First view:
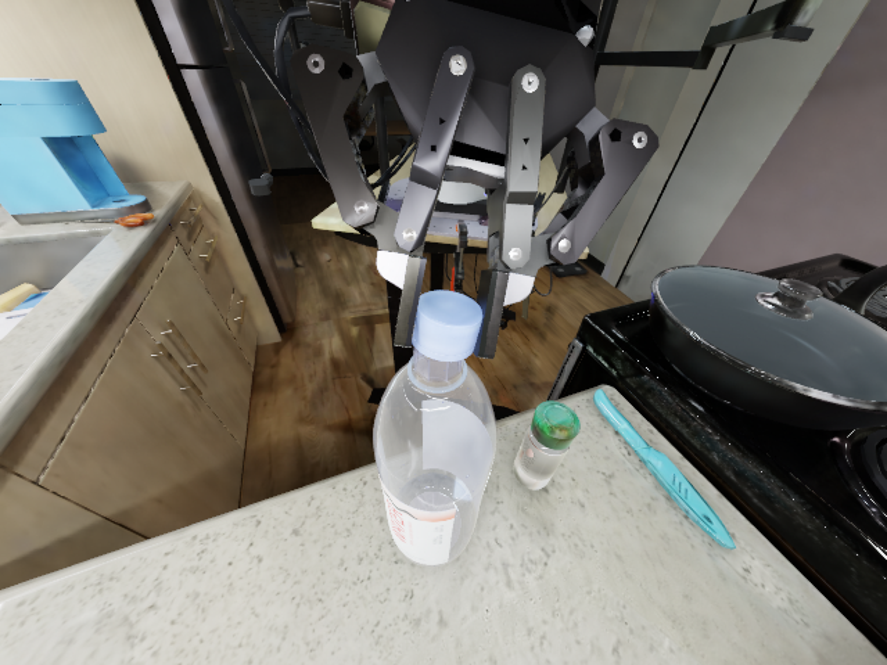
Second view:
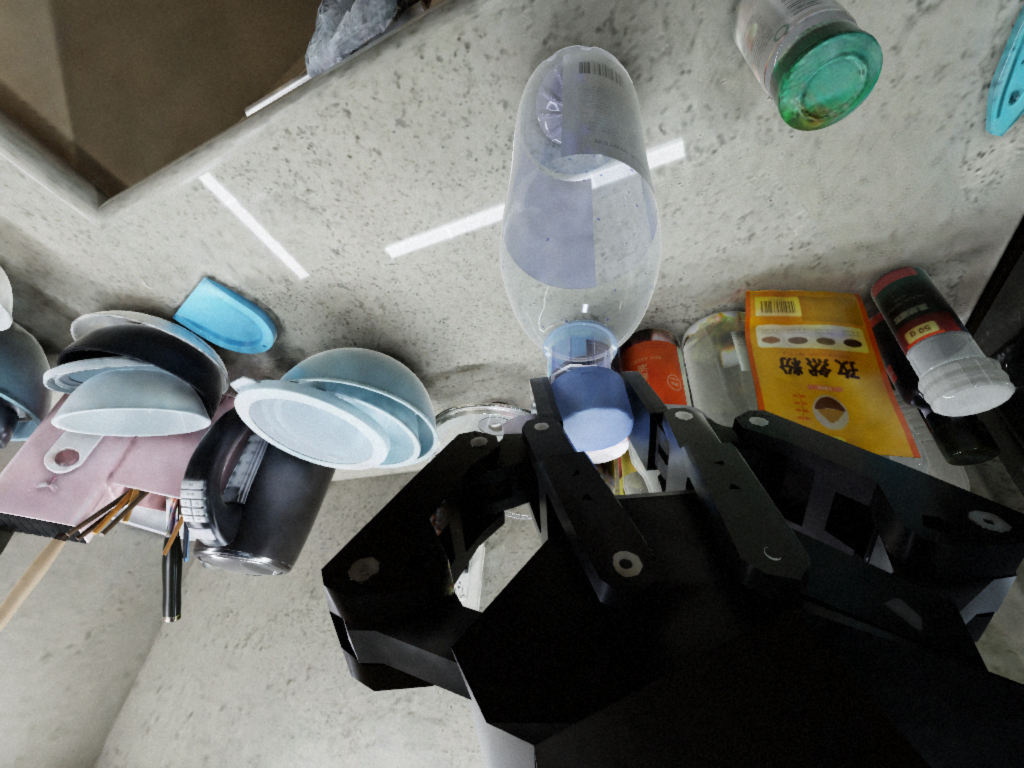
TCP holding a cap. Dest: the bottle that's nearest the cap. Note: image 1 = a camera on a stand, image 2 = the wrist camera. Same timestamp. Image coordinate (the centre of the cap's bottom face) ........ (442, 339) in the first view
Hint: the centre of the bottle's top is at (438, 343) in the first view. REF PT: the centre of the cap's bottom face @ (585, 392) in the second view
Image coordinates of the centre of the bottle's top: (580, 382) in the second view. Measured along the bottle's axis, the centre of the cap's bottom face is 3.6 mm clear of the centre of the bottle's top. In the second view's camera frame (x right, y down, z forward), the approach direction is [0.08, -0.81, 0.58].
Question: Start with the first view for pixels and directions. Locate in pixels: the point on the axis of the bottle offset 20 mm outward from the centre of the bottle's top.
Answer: (439, 310)

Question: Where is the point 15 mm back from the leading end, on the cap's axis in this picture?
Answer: (448, 313)

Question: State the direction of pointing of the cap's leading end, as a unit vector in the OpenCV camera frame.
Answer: [-0.17, 0.79, 0.58]

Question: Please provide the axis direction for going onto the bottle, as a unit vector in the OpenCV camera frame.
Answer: [-0.04, 0.75, 0.66]

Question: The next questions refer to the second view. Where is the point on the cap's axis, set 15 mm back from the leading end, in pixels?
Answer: (592, 423)

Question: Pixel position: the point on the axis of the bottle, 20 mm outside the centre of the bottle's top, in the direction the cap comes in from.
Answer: (581, 426)

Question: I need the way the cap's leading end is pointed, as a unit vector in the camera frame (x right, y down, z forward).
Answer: [-0.06, -0.76, 0.65]

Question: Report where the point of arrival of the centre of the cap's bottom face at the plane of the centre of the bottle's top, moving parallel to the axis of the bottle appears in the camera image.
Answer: (585, 384)

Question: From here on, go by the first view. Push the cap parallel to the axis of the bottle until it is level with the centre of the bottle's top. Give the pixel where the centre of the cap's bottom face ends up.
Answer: (442, 345)

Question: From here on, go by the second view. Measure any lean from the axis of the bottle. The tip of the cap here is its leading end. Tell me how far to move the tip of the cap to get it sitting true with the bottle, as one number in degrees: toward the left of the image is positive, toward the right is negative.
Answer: -8°

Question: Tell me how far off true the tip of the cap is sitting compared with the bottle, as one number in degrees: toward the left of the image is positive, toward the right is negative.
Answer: 8°

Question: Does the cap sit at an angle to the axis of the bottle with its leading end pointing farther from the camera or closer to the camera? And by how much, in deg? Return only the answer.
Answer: farther, 4 degrees

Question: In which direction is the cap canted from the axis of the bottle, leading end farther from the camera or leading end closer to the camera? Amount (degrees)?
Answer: farther, 4 degrees

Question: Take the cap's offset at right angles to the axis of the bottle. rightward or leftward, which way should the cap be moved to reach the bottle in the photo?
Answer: leftward

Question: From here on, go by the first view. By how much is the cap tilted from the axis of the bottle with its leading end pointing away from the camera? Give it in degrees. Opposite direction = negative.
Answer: -5

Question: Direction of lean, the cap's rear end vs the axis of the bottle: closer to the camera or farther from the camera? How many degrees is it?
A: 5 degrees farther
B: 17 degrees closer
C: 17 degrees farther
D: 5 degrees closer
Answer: A
